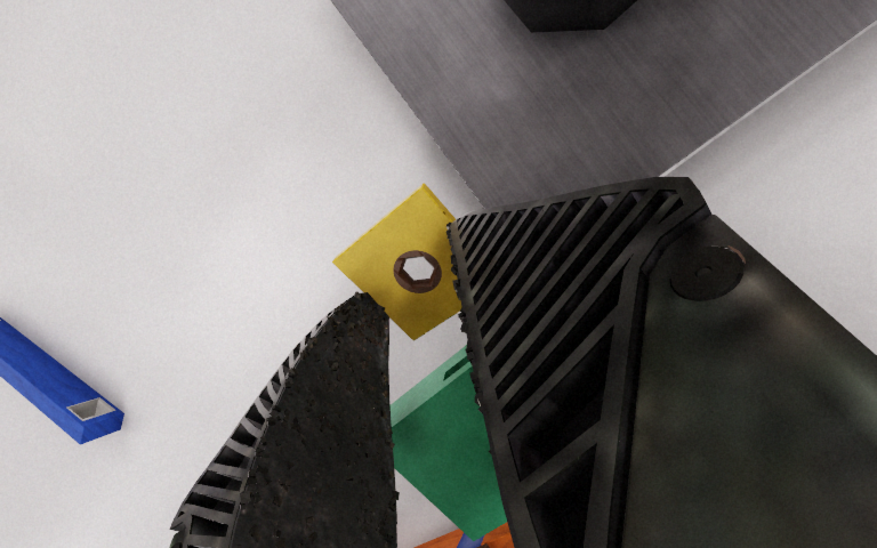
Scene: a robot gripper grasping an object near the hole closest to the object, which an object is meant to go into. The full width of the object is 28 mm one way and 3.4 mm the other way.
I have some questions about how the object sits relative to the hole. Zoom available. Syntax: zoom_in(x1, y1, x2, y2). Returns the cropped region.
zoom_in(320, 190, 600, 470)
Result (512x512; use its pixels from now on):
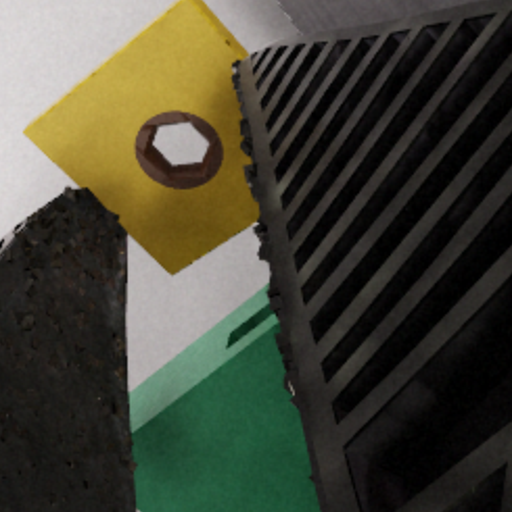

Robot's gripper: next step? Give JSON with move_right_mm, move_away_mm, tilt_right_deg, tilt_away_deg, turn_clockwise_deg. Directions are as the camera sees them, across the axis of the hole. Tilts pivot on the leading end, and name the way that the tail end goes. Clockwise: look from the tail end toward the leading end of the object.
{"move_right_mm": 0.2, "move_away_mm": -6.8, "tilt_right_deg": -1, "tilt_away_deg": 10, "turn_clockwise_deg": -6}

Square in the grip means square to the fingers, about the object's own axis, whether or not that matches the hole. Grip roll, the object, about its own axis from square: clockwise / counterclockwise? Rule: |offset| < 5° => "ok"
ok
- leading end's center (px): (252, 219)
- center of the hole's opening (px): (311, 277)
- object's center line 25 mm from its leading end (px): (119, 81)
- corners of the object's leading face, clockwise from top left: (175, 262), (339, 156), (340, 169), (171, 277)
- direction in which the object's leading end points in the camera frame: [0.65, 0.69, 0.31]
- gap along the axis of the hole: 8.8 mm
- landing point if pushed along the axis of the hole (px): (298, 266)
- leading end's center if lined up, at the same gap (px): (262, 227)
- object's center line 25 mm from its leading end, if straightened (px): (116, 80)
